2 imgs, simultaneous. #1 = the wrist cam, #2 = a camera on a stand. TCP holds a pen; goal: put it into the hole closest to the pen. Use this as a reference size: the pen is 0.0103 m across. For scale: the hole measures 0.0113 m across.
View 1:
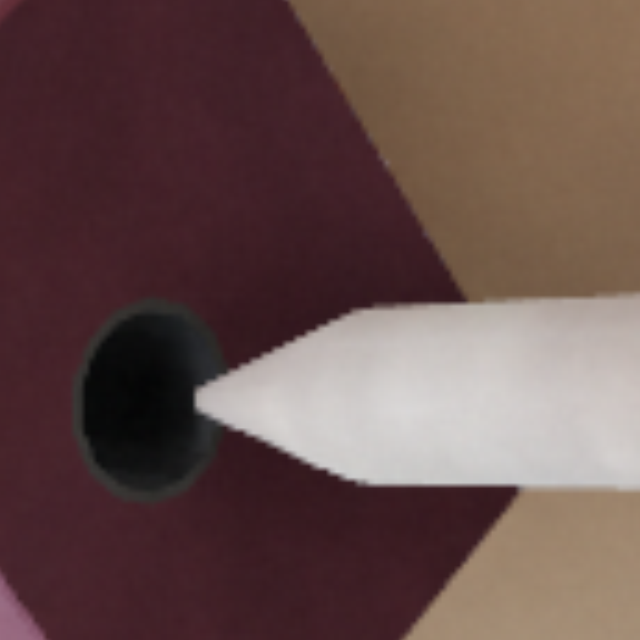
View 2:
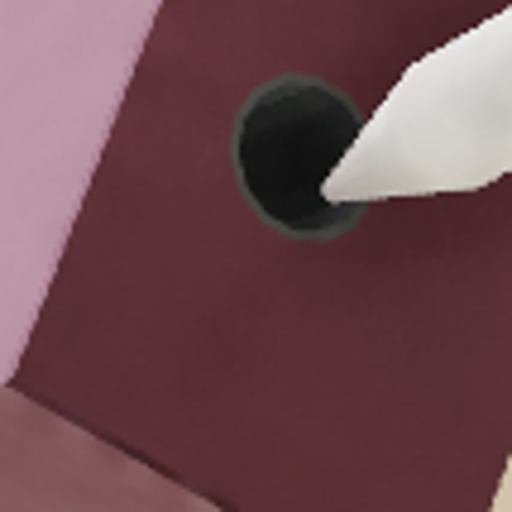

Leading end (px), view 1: (199, 399)
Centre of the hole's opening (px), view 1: (152, 401)
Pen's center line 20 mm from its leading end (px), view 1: (404, 395)
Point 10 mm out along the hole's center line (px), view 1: (262, 414)
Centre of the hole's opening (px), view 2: (304, 157)
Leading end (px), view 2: (327, 193)
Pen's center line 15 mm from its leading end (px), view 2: (439, 129)
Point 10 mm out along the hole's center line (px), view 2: (375, 130)
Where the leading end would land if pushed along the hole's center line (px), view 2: (321, 196)
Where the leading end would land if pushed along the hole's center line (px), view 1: (190, 398)
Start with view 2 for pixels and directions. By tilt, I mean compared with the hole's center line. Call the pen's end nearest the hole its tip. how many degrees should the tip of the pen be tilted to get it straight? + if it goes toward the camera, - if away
-5°
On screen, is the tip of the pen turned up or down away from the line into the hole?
down
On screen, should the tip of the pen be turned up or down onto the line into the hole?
up
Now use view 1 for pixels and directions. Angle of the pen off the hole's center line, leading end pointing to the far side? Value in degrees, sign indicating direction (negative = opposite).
6
